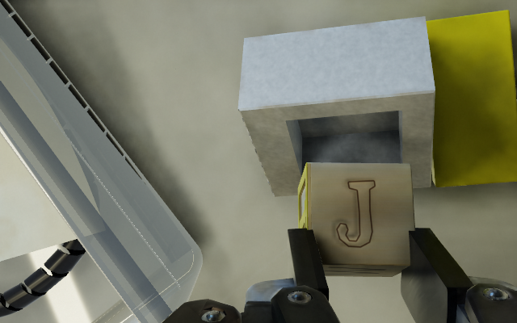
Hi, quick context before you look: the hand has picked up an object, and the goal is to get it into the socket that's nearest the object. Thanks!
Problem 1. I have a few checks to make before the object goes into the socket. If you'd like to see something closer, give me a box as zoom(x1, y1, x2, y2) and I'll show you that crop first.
zoom(210, 53, 480, 323)
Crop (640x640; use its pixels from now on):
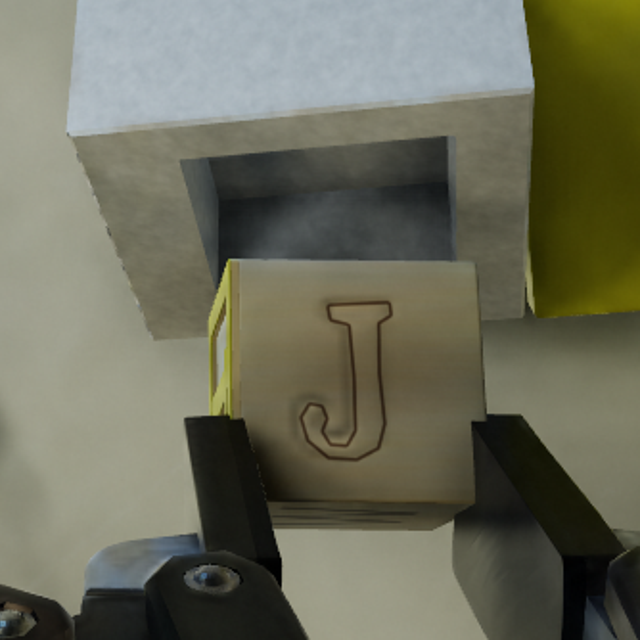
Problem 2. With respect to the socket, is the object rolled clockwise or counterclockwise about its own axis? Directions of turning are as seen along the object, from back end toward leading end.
Clockwise
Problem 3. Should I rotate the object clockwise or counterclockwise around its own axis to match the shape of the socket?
Counterclockwise
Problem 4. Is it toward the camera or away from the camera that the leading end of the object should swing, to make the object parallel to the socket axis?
Away
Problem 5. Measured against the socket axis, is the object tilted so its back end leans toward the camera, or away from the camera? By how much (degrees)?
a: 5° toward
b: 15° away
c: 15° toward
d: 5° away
b
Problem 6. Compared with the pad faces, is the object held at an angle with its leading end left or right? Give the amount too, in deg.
Right, 2°
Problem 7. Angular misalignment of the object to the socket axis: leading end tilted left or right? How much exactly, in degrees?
0°
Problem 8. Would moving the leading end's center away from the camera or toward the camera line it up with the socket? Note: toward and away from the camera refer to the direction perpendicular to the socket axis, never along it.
Away
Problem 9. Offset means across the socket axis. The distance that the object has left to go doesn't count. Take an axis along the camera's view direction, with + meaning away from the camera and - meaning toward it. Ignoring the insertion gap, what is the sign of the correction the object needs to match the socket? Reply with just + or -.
+
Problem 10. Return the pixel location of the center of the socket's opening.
(325, 222)
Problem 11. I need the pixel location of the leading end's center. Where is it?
(332, 292)
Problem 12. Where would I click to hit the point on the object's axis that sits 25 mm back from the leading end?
(340, 484)
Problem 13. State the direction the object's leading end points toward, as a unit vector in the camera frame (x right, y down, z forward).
[0.01, -0.95, 0.30]
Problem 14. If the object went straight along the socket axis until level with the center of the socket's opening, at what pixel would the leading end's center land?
(329, 210)
